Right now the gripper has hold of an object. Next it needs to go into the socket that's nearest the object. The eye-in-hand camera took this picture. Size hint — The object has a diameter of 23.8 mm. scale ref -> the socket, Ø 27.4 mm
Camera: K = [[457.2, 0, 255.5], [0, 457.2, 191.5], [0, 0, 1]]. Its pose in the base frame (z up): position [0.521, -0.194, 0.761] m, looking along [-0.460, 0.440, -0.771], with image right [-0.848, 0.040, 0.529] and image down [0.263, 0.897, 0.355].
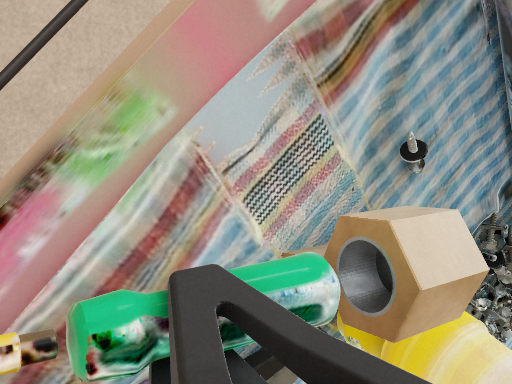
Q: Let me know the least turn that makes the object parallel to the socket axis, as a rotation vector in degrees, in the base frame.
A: [0, 2, 3]
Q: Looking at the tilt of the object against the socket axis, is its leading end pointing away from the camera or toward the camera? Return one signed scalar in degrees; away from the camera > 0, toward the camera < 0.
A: +3
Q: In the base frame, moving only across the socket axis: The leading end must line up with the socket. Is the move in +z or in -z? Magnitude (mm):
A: 5.7 mm -z
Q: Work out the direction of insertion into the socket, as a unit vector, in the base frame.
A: [-0.98, 0.20, 0.00]
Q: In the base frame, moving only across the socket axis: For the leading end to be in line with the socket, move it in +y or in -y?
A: +y
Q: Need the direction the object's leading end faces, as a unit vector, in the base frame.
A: [-0.97, 0.25, -0.03]
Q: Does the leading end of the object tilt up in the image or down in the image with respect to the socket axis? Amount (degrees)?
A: 1° down
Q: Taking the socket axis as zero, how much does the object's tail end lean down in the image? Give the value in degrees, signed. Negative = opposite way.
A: -1
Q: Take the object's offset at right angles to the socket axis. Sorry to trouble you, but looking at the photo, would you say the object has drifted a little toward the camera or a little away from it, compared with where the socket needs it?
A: toward
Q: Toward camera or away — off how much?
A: 7.6 mm toward the camera.
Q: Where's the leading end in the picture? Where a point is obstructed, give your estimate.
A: (324, 285)
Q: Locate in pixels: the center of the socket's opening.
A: (364, 276)
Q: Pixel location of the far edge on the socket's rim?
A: (340, 282)
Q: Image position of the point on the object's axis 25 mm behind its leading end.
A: (263, 298)
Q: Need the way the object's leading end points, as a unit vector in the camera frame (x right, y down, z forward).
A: [0.81, -0.04, 0.58]
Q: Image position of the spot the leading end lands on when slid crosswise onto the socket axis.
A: (311, 289)
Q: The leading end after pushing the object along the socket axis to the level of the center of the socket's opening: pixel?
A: (378, 271)
